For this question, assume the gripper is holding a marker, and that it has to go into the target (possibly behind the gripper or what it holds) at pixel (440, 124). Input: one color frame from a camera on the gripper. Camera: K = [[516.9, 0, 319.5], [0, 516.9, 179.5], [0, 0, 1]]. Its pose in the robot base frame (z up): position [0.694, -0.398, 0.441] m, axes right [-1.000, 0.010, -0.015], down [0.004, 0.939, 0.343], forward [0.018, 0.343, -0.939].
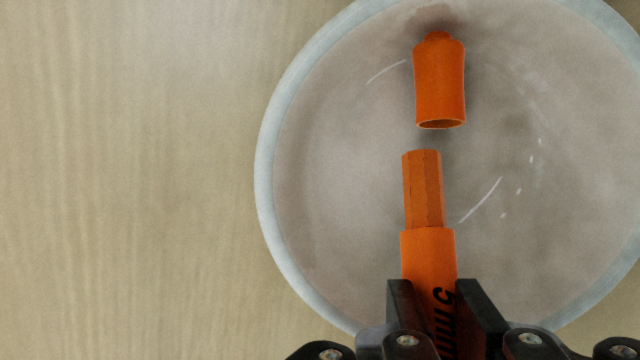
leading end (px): (421, 155)
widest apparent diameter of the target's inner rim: 43 px
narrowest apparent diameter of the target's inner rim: 9 px
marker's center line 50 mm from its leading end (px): (431, 303)
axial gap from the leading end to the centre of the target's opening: 11.6 mm
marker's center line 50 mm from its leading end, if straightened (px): (425, 302)
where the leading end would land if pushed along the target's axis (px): (420, 122)
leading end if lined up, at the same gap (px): (441, 156)
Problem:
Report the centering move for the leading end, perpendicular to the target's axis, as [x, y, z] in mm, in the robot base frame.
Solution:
[-7.6, 1.3, -2.7]
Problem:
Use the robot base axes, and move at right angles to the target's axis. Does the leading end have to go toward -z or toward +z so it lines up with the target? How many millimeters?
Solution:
-z, 2.7 mm
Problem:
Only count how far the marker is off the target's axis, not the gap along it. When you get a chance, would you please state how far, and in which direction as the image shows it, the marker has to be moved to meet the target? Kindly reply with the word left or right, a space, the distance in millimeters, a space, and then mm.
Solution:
right 6.9 mm
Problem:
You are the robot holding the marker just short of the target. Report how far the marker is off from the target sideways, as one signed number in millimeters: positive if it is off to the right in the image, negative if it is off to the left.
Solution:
-6.9 mm
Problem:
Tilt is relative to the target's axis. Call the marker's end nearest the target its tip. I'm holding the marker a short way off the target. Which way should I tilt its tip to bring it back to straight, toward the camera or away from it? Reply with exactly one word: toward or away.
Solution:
toward
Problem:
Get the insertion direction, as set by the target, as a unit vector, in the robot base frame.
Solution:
[0.01, -0.90, -0.45]
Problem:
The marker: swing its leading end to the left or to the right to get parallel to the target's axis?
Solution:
right
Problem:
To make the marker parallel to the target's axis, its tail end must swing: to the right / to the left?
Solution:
left
